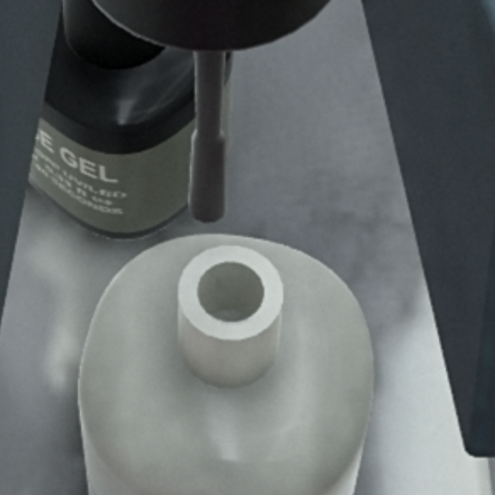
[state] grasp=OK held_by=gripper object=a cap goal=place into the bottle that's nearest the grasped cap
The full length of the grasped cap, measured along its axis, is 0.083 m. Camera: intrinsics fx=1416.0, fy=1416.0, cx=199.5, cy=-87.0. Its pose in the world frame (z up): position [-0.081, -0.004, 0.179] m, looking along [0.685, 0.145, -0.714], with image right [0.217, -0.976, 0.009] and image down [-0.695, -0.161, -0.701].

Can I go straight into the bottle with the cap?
No. Shift the cap 2.7 mm to the right and 3.2 mm toward the viewer. Then guide it straight in.
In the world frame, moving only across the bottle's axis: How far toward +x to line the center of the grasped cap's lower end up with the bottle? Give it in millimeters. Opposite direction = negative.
-2.6
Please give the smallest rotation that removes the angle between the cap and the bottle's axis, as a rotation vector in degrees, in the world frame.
[0, 0, 0]
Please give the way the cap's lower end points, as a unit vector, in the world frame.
[0.00, -0.01, -1.00]
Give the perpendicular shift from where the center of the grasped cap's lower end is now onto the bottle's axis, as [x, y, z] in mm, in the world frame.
[-2.6, -3.2, 0.0]
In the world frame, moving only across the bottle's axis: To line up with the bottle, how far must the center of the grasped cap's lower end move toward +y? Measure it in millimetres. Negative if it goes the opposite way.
-3.2
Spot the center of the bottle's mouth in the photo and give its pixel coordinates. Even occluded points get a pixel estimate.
(230, 291)
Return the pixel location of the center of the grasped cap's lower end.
(207, 206)
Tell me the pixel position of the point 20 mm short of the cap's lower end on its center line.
(209, 86)
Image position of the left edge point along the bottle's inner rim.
(196, 290)
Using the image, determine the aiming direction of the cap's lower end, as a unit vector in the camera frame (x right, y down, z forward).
[0.00, 0.70, 0.71]
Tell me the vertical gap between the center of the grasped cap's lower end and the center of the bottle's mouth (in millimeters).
11.2
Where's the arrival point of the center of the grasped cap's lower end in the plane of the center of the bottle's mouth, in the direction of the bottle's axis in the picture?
(206, 264)
